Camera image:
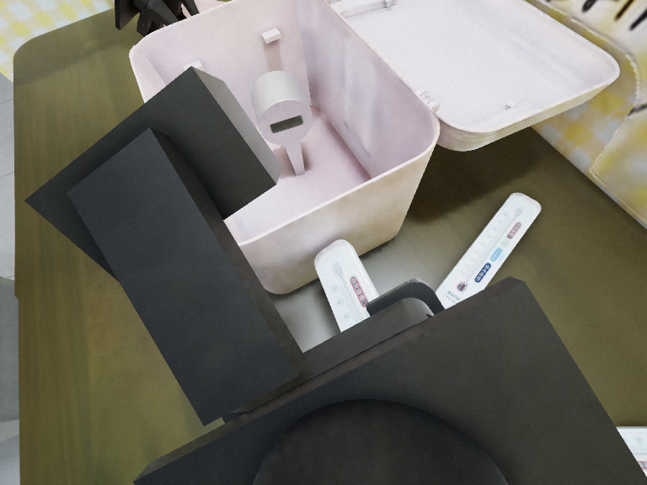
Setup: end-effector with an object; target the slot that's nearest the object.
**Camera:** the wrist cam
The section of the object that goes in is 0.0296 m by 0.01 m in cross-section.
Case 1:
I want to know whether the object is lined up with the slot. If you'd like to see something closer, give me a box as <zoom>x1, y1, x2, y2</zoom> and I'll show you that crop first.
<zoom>170, 110, 500, 440</zoom>
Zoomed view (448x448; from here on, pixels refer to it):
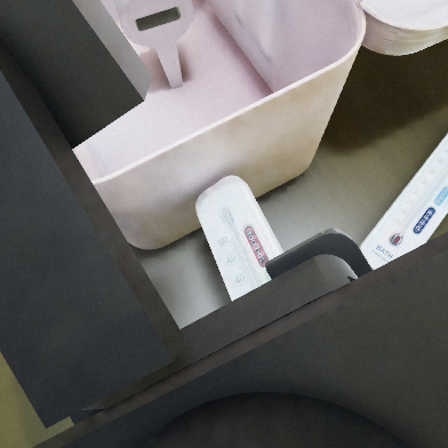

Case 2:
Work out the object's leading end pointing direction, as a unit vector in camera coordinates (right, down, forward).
[-0.33, -0.73, 0.60]

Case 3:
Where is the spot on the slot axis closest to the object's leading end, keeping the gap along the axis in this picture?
(216, 186)

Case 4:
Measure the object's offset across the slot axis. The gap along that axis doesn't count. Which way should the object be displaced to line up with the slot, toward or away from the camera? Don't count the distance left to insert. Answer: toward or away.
toward

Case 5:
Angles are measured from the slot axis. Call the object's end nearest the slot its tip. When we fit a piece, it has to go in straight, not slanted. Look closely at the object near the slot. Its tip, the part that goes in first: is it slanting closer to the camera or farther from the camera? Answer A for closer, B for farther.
B

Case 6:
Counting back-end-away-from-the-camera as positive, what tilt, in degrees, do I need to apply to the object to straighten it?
13 degrees

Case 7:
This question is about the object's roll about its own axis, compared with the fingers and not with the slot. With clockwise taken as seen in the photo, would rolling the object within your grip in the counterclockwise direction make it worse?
Yes

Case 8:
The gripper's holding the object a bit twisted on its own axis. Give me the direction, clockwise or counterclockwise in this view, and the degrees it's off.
Counterclockwise, 6°

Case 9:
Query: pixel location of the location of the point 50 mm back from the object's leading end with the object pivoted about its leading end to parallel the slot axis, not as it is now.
(249, 279)

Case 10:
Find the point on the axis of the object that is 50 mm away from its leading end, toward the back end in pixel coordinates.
(255, 270)

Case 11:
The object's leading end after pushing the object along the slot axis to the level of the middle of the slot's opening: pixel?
(158, 21)

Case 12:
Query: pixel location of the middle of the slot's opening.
(158, 19)

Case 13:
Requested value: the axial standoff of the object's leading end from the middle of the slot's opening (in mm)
126.2 mm

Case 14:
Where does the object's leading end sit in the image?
(216, 187)

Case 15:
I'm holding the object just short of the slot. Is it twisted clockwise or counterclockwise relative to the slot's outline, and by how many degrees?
Counterclockwise, 22 degrees.

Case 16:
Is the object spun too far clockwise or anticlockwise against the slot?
anticlockwise

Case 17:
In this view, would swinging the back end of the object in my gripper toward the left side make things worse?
No

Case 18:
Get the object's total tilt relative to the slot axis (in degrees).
14°
